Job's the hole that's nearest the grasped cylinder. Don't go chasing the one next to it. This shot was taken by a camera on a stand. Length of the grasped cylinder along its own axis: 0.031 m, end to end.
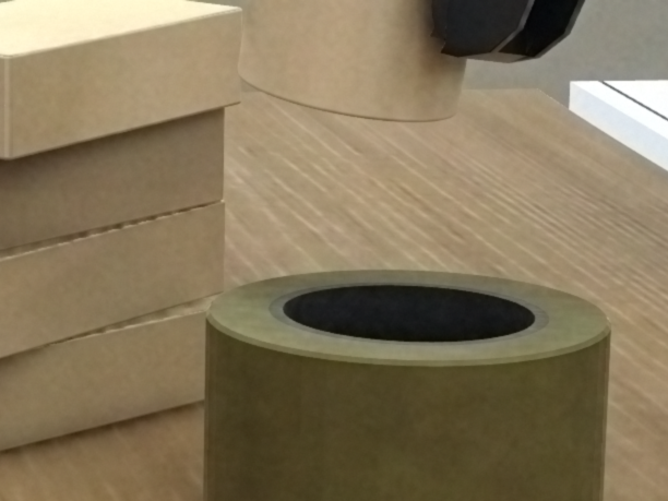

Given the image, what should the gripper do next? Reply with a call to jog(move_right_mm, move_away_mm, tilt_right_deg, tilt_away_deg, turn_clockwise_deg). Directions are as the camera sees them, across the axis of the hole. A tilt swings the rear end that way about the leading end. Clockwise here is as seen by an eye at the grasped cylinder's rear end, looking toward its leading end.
jog(8.7, -5.4, -8, 2, 0)
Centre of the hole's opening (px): (409, 312)
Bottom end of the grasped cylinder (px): (347, 92)
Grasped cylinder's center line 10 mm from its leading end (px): (360, 16)
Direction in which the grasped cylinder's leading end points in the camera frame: [-0.17, 0.93, 0.31]
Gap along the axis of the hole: 27.5 mm
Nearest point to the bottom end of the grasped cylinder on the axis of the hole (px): (415, 101)
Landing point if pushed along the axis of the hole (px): (342, 301)
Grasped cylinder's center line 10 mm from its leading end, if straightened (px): (349, 14)
